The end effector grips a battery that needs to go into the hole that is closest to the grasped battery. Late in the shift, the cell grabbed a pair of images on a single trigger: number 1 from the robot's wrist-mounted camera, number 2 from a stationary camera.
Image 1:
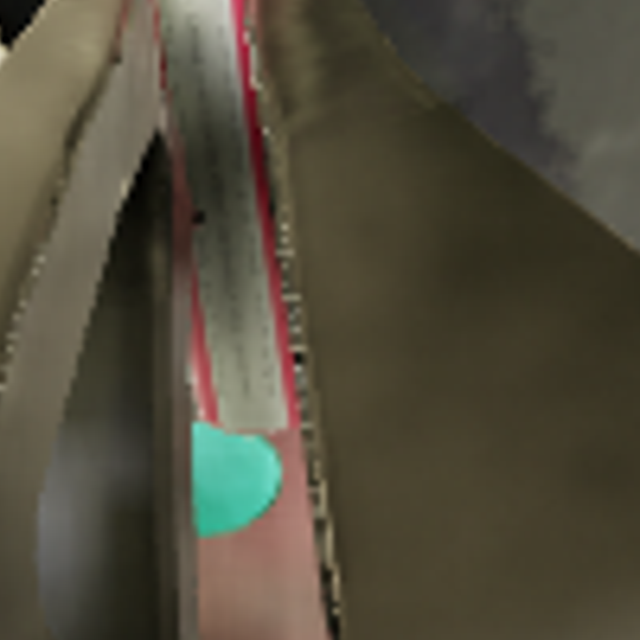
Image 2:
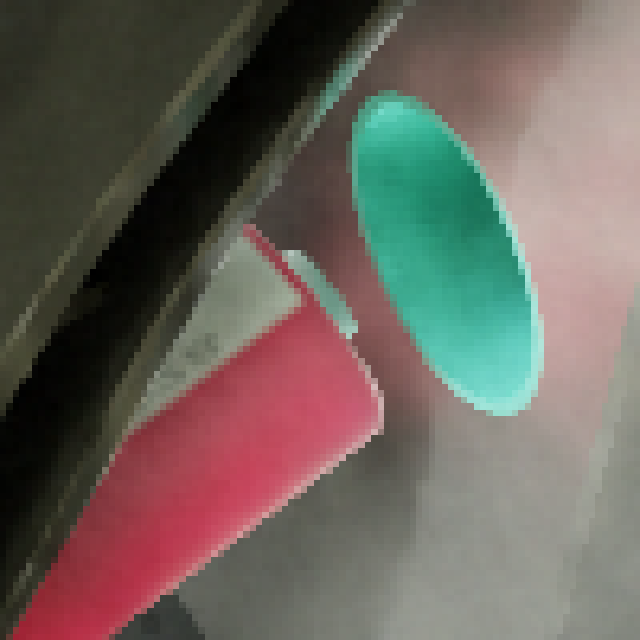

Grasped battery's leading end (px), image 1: [265, 418]
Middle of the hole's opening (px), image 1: [208, 477]
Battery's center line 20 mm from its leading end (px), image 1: [232, 194]
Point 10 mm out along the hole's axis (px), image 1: [192, 398]
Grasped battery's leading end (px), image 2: [324, 289]
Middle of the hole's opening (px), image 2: [444, 253]
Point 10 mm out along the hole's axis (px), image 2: [189, 358]
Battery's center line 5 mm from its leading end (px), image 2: [212, 374]
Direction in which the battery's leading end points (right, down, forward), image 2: [0.80, -0.61, -0.01]
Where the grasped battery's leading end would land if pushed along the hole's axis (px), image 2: [369, 271]
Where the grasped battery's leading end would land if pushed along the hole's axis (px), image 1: [267, 432]

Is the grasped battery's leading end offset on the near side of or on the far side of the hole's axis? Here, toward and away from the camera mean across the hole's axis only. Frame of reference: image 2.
Far side

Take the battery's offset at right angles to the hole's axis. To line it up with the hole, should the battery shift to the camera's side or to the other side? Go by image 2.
the camera's side

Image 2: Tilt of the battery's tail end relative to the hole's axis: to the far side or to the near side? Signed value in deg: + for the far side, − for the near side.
13

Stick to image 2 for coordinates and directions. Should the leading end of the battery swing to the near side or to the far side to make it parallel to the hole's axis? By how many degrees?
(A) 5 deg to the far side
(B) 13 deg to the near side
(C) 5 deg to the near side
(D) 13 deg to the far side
D

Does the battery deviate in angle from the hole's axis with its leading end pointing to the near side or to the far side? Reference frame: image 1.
Near side

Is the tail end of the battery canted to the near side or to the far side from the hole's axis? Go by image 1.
Far side
